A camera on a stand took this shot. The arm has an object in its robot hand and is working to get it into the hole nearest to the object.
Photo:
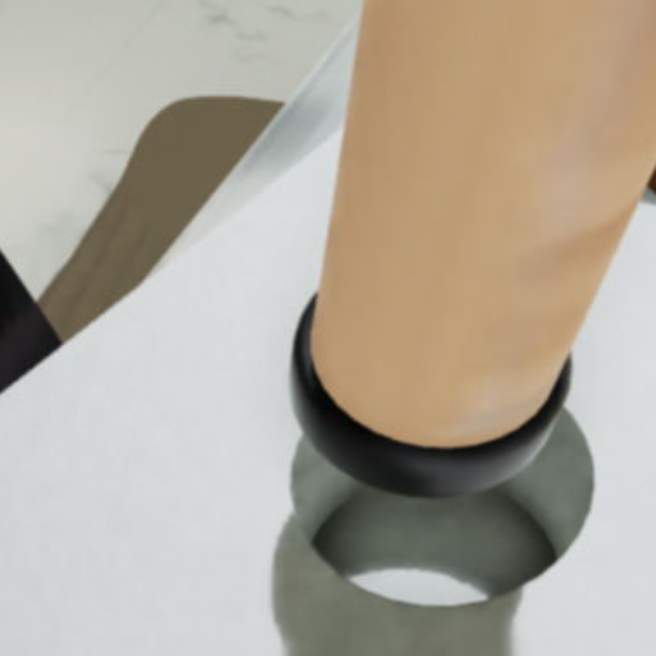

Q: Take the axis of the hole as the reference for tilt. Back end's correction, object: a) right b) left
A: b
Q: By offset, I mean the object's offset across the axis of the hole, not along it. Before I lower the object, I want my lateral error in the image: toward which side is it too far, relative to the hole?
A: The left.
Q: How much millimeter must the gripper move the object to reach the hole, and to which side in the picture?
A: 1.7 mm to the right
